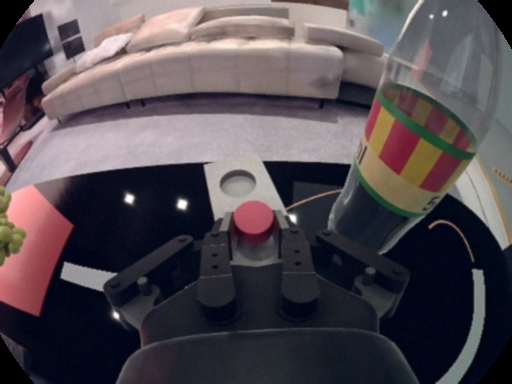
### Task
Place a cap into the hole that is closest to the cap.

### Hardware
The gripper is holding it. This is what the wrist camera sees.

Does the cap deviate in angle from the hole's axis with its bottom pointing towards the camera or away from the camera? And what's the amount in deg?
Away, 1 deg
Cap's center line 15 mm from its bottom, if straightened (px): (253, 216)
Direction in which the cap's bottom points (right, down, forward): [0.01, 0.61, 0.79]
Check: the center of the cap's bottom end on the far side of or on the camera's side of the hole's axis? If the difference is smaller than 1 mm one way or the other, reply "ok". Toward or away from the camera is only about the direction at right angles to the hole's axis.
Far side
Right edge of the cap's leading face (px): (273, 226)
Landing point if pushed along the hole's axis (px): (254, 233)
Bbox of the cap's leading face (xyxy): [234, 210, 273, 245]
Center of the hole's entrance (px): (257, 239)
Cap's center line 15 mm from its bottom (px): (253, 217)
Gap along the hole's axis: 1.1 cm
